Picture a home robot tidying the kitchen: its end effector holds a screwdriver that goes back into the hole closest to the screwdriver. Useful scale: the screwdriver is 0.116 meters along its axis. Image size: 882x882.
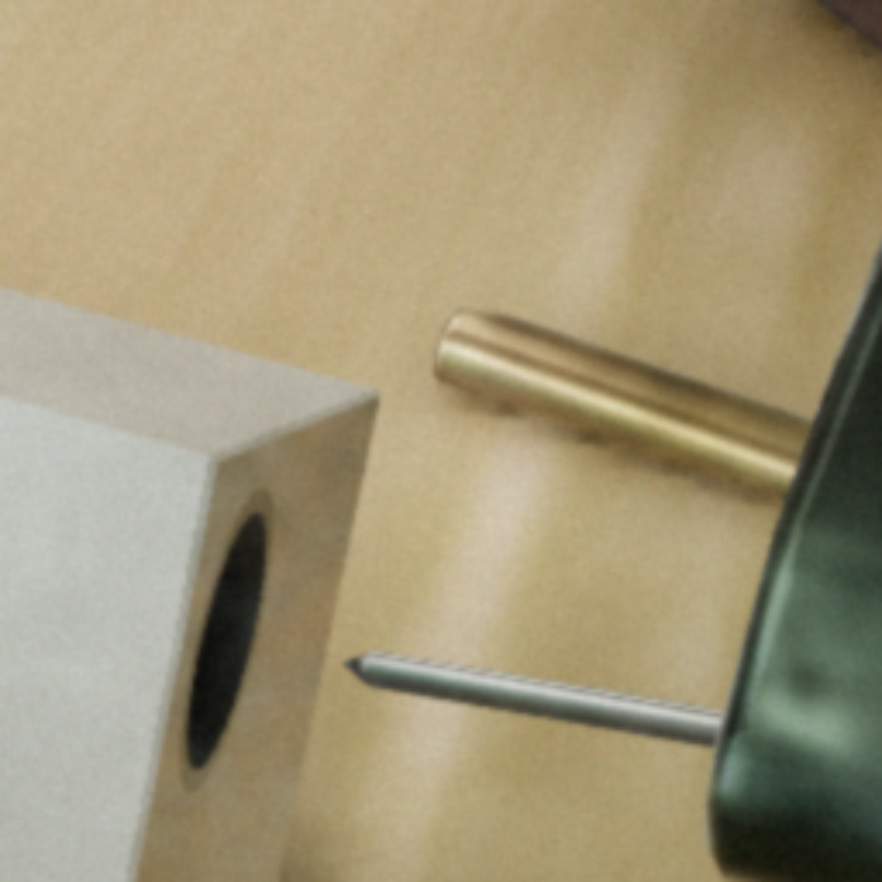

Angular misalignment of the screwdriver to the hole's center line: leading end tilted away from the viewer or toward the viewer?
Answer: away
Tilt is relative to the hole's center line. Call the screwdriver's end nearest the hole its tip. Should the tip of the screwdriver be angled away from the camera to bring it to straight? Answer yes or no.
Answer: no
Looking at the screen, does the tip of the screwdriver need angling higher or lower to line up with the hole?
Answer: Higher
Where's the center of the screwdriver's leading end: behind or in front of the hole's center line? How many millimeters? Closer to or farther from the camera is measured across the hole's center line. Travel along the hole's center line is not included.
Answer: in front, 2.1 mm
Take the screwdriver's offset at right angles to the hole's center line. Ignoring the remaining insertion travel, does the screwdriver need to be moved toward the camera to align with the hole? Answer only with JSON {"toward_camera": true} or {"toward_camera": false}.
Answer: {"toward_camera": false}
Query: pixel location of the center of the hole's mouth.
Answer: [227, 642]
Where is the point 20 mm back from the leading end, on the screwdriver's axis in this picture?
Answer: [625, 713]
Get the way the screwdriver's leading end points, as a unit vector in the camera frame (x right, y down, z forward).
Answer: [-0.86, -0.16, 0.49]
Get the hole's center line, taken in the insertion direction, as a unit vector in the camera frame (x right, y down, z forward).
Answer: [-0.89, -0.28, 0.37]
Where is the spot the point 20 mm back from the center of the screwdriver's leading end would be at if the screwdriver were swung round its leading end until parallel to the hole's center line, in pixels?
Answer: [627, 751]
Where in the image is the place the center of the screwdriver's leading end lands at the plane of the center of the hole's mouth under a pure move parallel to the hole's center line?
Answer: [221, 626]
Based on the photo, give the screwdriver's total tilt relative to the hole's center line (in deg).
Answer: 10°
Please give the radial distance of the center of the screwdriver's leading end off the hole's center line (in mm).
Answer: 2.3 mm
